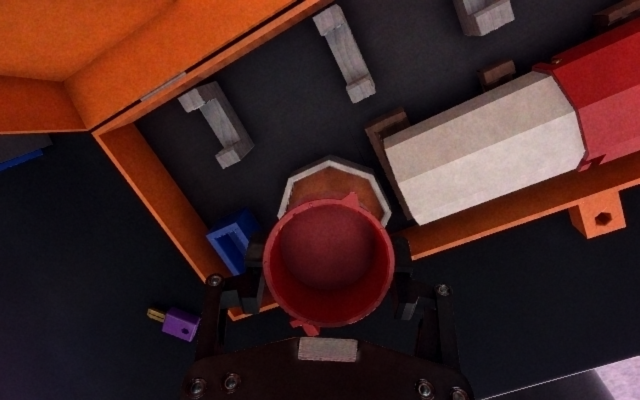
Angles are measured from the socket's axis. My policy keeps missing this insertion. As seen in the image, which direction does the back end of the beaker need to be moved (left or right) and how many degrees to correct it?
Left, 3 degrees
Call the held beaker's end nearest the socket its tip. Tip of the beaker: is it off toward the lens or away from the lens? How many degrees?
Away from the lens, 20°
